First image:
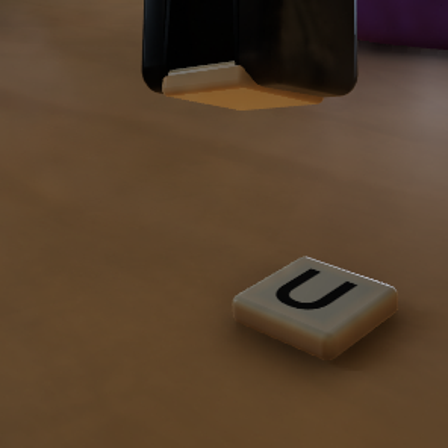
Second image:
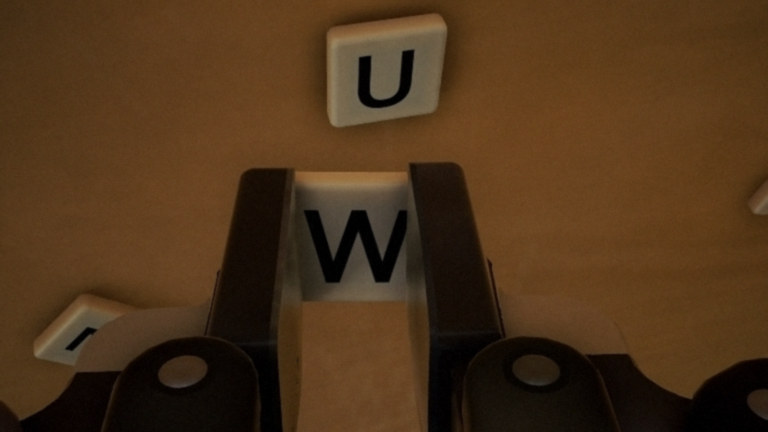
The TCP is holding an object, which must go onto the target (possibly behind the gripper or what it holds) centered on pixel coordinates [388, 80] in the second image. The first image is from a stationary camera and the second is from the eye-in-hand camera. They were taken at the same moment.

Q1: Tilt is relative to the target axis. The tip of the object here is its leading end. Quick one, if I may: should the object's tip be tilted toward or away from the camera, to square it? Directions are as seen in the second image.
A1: Toward
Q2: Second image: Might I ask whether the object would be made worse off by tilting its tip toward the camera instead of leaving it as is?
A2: No
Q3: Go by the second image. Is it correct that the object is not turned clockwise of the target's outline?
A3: No
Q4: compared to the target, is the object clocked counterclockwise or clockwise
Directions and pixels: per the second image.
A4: clockwise
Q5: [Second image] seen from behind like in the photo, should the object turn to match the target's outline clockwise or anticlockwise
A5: anticlockwise
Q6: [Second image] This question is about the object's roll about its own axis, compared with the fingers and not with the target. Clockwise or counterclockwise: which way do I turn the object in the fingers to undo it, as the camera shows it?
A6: counterclockwise
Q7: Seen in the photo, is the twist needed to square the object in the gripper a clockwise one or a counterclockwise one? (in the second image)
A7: It's a counterclockwise twist.
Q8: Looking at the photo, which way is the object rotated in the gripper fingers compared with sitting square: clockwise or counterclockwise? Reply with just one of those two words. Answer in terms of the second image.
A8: clockwise
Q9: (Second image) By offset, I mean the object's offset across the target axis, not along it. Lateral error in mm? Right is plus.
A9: -12.2 mm
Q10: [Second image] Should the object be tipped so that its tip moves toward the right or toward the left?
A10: Its tip should move toward the left.
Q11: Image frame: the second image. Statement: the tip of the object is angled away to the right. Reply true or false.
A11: true
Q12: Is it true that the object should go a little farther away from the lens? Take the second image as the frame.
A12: Yes
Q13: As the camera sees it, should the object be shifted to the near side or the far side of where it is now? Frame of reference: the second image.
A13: the far side
